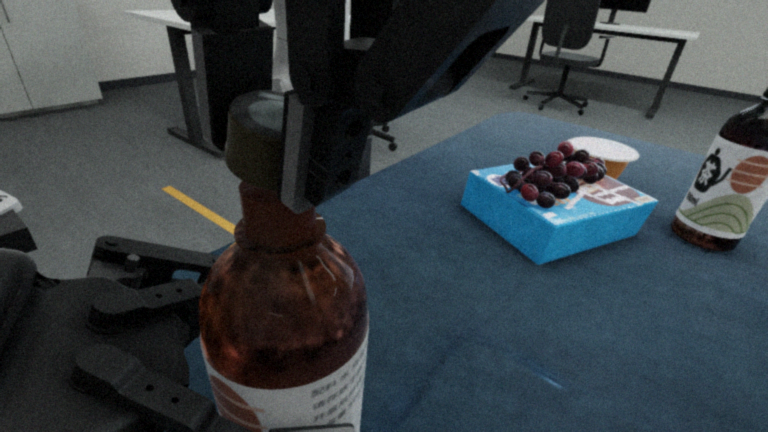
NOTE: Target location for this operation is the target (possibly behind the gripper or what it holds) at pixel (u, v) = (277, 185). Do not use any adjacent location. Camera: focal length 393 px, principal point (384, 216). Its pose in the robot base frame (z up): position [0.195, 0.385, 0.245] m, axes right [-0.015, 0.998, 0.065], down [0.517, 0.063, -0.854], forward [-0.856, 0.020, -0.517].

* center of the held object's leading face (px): (275, 161)
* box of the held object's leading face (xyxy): [224, 135, 322, 191]
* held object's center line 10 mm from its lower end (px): (278, 134)
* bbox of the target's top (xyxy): [238, 169, 315, 203]
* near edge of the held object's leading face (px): (276, 191)
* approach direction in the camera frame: [-0.06, 0.85, 0.52]
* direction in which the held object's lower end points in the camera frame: [-0.27, 0.73, 0.62]
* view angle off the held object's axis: 55 degrees
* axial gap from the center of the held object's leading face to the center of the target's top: 9 mm
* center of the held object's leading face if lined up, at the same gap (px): (275, 161)
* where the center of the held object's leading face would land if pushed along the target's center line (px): (277, 184)
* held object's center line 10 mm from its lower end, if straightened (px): (272, 131)
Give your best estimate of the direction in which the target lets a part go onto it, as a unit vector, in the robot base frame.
[0.00, 0.00, -1.00]
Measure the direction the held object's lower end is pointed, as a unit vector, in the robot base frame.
[-0.15, -0.21, -0.97]
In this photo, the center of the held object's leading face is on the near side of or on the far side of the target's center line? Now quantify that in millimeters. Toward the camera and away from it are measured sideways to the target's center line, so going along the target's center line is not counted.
0 mm
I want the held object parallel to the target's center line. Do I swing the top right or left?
left
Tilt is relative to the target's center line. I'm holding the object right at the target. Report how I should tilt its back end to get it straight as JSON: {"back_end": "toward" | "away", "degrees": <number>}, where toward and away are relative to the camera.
{"back_end": "away", "degrees": 12}
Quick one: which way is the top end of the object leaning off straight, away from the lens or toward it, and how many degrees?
Toward the lens, 12°
